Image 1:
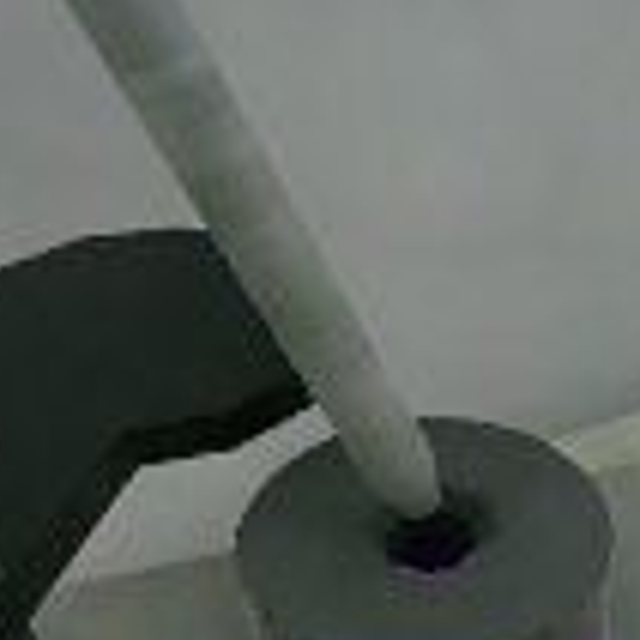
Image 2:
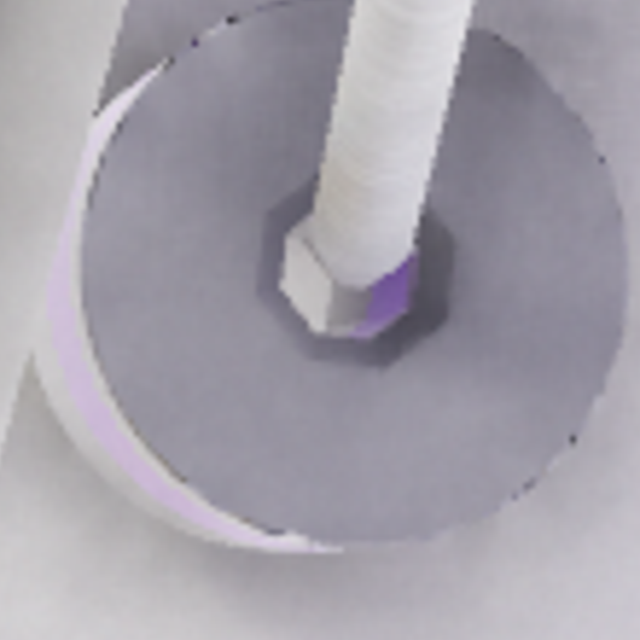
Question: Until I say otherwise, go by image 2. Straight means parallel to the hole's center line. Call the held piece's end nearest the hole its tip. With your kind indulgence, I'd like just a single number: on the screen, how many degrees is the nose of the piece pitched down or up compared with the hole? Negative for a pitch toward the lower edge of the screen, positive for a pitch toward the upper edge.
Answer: -20°

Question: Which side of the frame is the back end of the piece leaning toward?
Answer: Left
